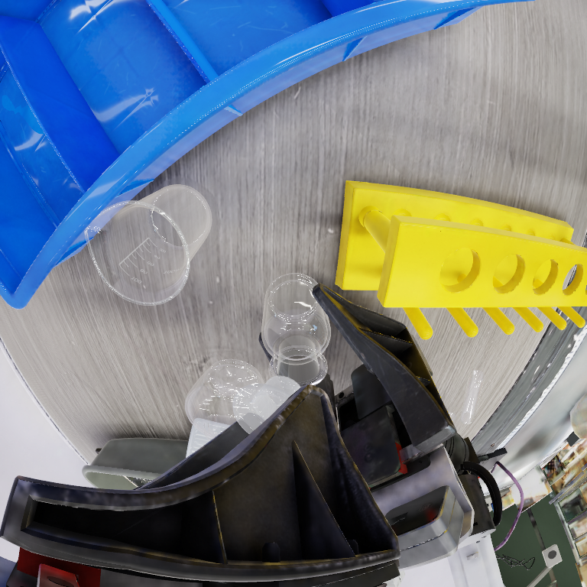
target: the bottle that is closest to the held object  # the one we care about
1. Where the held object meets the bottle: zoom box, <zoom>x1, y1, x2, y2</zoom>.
<zoom>230, 310, 360, 440</zoom>
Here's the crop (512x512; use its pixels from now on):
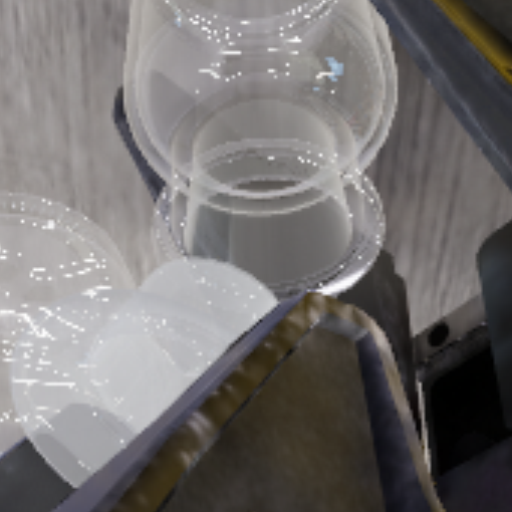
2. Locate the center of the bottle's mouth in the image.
(268, 242)
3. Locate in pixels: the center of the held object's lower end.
(213, 322)
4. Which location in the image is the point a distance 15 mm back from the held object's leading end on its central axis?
(172, 393)
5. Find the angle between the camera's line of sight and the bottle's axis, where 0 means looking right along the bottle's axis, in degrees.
46°
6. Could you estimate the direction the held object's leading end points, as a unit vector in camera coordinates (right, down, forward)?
[0.31, -0.32, 0.89]
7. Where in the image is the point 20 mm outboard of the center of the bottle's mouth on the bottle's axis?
(274, 352)
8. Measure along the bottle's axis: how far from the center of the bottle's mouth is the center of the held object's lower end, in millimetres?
13 mm
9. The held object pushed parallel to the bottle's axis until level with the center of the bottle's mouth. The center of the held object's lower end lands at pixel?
(213, 250)
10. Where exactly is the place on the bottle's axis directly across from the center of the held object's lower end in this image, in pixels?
(272, 314)
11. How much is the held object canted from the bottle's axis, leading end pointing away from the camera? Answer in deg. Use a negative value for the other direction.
11
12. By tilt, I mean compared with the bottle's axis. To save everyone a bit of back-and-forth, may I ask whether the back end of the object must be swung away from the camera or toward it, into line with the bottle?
Away
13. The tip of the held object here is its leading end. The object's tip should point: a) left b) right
a
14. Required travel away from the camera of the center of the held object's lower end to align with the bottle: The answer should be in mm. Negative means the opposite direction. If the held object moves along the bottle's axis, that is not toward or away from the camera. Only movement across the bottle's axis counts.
-1
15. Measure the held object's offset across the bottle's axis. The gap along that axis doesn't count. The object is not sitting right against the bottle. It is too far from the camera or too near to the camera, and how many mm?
Too far from the camera, by 1 mm.
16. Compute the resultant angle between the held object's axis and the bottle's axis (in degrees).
22°
